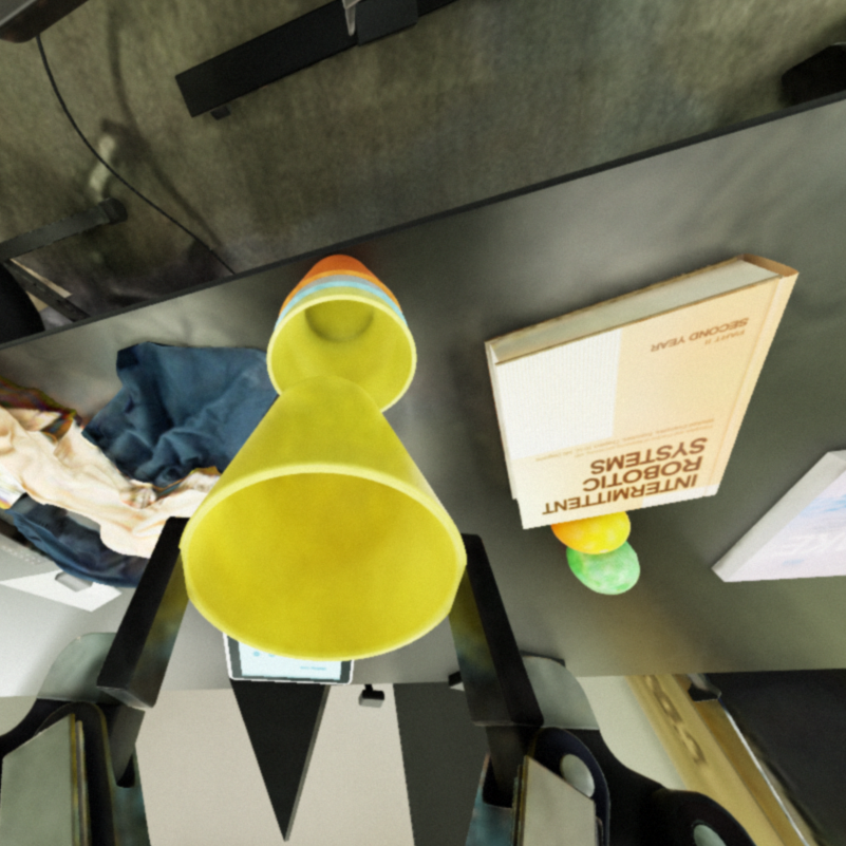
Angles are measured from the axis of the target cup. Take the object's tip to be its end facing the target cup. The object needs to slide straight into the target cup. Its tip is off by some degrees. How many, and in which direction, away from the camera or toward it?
12 degrees, away from the camera.
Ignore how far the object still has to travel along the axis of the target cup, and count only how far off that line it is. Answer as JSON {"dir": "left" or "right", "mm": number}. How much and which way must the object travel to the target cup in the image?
{"dir": "right", "mm": 7.9}
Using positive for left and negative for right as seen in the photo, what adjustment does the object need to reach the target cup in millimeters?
-7.9 mm
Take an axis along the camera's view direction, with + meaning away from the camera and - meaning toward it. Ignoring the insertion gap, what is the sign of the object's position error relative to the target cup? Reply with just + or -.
+
